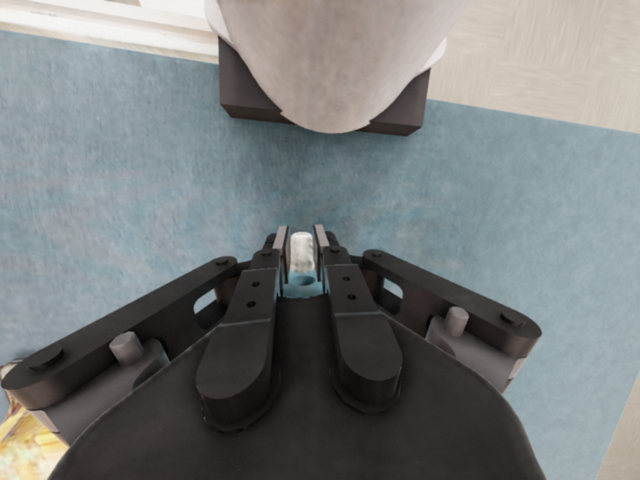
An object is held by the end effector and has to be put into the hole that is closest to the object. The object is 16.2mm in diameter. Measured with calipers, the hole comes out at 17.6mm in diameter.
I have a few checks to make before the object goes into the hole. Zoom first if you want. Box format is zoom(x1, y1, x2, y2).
zoom(250, 210, 350, 310)
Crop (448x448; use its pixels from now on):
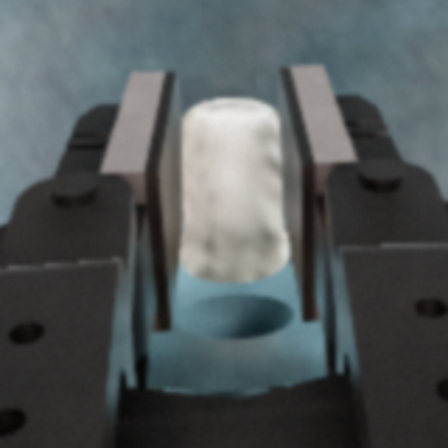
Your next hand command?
Tilt the object's back end 9° to the far side, pivoting on its leading end. Then guide it straight in.
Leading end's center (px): [234, 257]
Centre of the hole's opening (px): [235, 315]
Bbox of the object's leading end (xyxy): [179, 233, 289, 284]
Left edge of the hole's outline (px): [176, 317]
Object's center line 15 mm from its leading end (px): [232, 163]
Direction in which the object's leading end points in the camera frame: [-0.01, 0.94, 0.33]
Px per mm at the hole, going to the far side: 2.5
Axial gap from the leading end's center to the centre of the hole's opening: 9 mm
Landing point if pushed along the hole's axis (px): [236, 314]
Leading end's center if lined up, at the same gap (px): [234, 258]
